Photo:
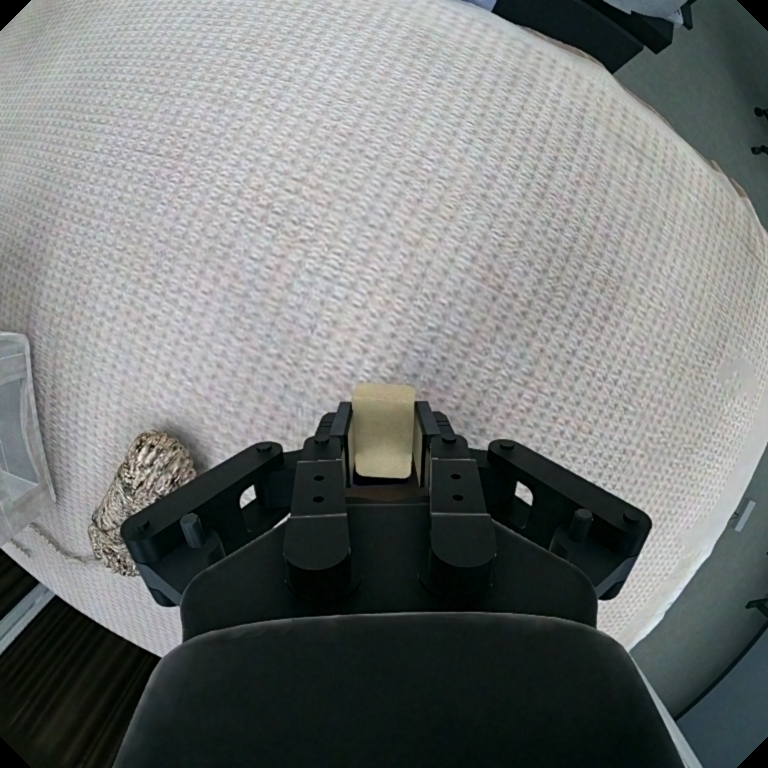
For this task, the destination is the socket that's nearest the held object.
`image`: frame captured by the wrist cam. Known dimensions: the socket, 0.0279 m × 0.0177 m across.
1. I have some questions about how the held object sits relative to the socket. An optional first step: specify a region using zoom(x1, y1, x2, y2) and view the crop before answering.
zoom(310, 340, 460, 490)
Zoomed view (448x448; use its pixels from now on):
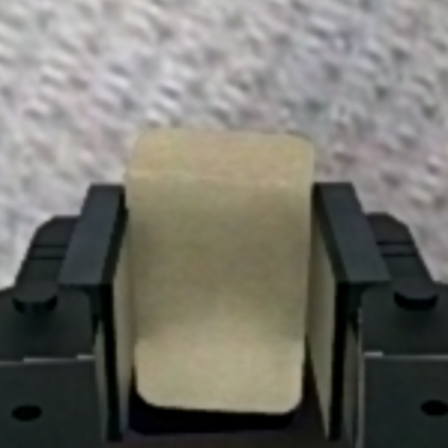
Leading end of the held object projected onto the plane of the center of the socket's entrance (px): (221, 392)

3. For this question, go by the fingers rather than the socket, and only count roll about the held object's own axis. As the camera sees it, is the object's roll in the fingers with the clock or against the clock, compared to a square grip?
with the clock

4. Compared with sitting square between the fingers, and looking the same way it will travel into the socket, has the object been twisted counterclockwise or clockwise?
clockwise
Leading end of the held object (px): (220, 381)

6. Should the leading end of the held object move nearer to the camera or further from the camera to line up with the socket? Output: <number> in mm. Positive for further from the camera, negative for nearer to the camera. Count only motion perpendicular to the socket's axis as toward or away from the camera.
0

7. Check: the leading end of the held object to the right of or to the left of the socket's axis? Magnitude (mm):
Right, 2 mm

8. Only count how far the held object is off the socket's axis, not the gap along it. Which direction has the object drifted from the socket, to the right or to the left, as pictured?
It has drifted to the right.
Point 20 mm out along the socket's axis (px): (208, 296)
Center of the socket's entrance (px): (210, 392)
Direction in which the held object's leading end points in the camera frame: [0.00, 0.87, 0.49]

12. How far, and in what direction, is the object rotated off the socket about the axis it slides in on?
8.3 degrees clockwise

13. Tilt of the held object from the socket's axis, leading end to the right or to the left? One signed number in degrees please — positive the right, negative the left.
-0.4

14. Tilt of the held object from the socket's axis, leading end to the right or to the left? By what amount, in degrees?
Left, 0.4°

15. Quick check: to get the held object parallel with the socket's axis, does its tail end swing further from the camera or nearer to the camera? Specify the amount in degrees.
Nearer, 1.8°
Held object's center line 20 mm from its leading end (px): (220, 280)

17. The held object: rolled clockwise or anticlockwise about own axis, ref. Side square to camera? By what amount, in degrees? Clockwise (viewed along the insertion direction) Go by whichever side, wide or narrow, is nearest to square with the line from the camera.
Clockwise, 6.1°
